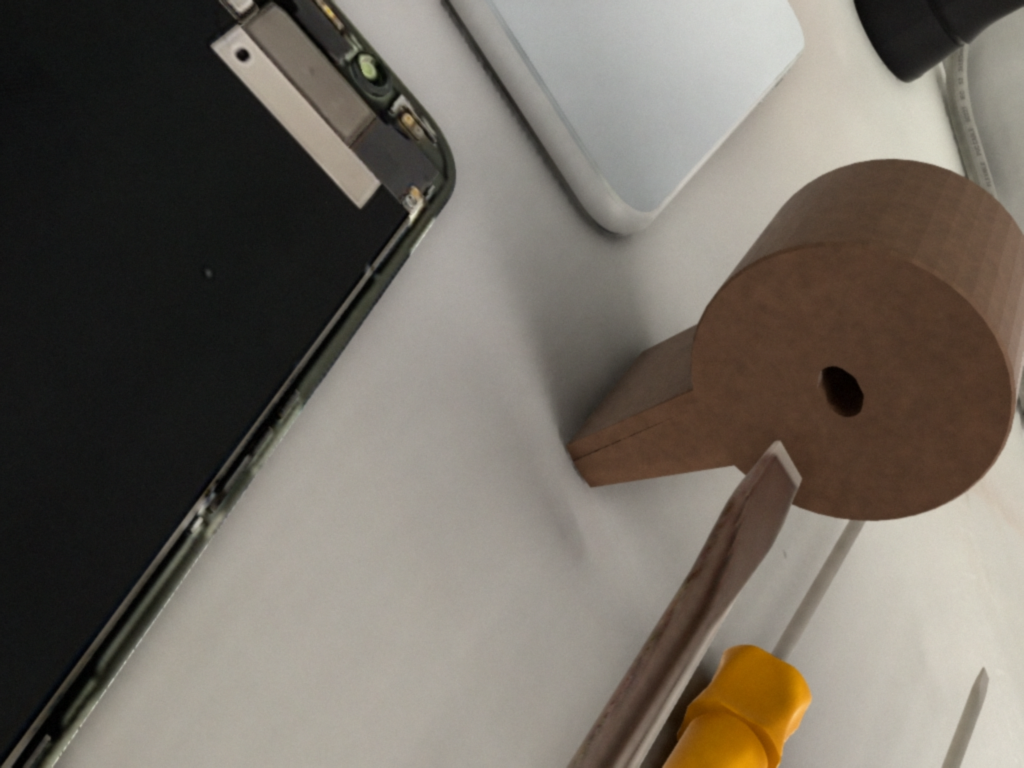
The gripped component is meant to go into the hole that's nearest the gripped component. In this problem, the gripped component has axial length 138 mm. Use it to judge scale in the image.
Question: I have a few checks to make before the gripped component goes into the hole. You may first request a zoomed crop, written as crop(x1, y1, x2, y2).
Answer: crop(514, 160, 1024, 670)
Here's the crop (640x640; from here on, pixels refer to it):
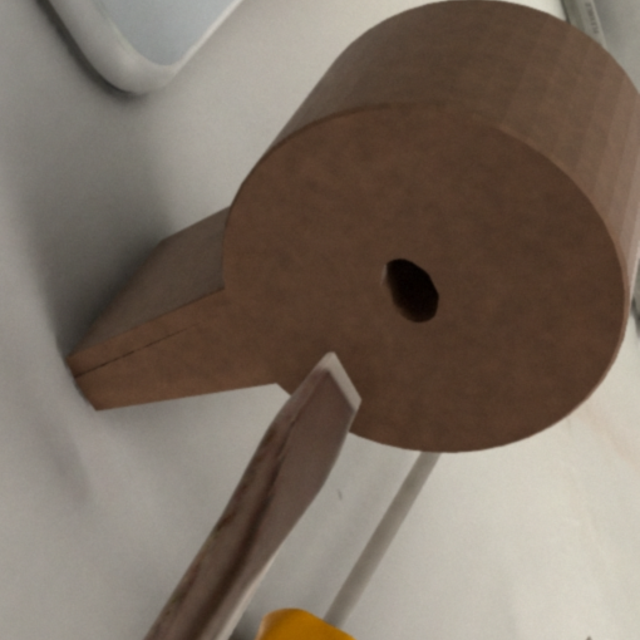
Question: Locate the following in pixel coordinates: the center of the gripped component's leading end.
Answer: (344, 376)
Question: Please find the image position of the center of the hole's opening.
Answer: (409, 291)
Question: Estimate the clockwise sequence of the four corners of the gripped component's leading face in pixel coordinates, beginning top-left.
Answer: (324, 351), (334, 350), (363, 401), (354, 402)
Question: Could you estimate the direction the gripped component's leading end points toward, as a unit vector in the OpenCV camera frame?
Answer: [0.54, -0.58, 0.61]
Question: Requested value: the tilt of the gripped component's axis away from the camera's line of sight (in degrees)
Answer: 47
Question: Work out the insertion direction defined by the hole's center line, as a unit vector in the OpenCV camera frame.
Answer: [0.46, -0.47, 0.76]
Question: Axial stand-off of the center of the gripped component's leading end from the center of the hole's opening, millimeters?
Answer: 27 mm
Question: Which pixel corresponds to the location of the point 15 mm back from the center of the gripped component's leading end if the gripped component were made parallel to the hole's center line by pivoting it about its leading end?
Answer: (298, 471)
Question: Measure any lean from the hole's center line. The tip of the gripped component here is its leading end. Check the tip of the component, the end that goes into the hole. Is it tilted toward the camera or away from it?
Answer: Toward the camera
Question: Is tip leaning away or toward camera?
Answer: toward
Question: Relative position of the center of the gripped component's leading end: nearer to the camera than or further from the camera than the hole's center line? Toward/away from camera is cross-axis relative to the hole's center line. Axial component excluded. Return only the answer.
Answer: Nearer
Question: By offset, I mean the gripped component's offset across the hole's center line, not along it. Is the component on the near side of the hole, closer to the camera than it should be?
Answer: Yes
